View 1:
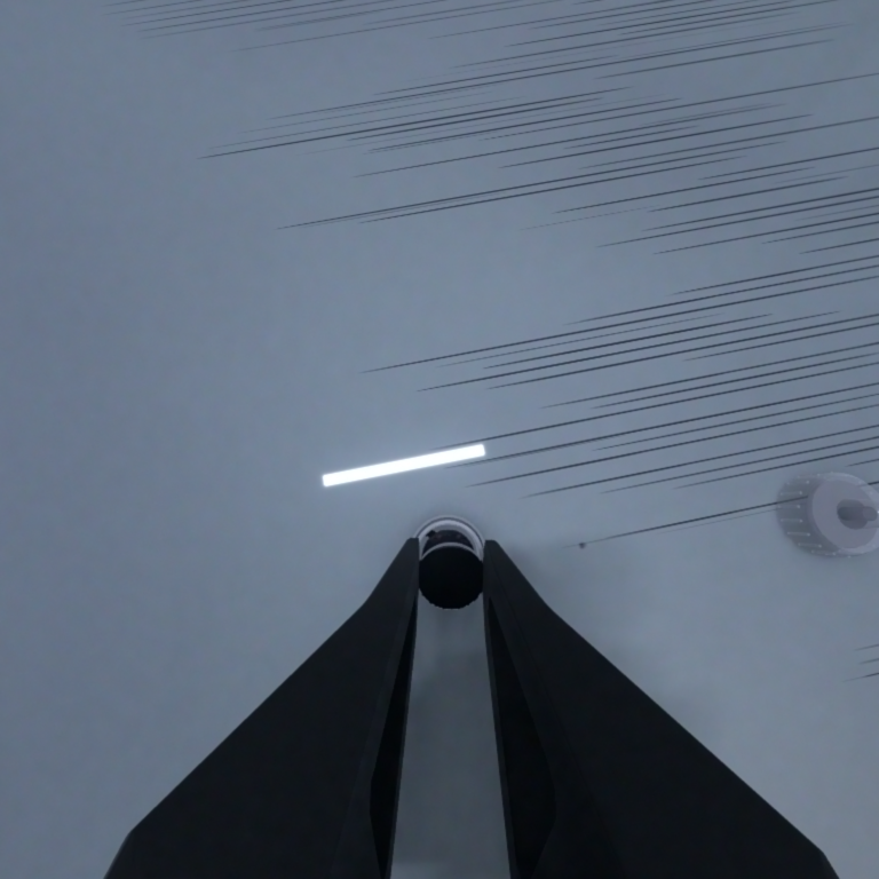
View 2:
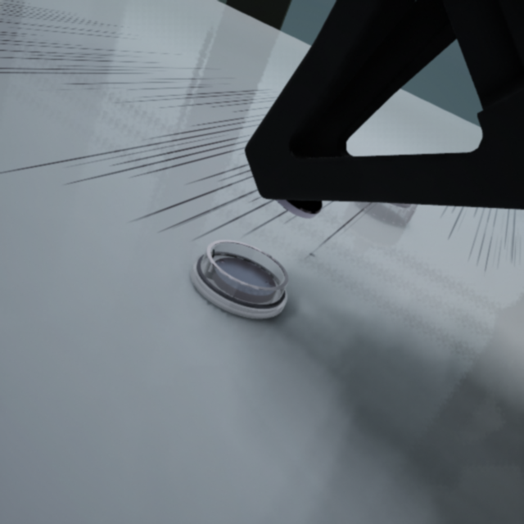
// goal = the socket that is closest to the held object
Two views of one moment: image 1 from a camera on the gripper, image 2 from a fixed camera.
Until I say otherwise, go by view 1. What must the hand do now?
Tilt the held object's rear end 20° up in the image, pivoting on its leading end. Move the held object 1.9 mm up in the image. Then slide it straight in.

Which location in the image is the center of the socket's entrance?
[448, 556]

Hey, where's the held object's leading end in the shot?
[450, 573]

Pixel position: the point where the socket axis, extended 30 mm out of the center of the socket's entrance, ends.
[449, 568]

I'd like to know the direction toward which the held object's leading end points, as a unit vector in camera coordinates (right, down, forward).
[0.01, -0.16, 0.99]

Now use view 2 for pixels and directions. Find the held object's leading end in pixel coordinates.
[287, 191]

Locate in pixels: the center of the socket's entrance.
[248, 263]

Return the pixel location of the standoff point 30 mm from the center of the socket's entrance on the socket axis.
[288, 171]

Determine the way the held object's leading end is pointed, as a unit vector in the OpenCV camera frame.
[-0.61, 0.58, 0.54]

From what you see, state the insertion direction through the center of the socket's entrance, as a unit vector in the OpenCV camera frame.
[-0.37, 0.82, 0.43]

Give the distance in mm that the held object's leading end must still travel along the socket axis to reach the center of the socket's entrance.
24.9 mm

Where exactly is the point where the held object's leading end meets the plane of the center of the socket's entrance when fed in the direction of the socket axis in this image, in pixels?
[253, 267]

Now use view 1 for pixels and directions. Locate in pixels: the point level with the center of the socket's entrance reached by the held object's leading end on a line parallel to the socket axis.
[449, 562]
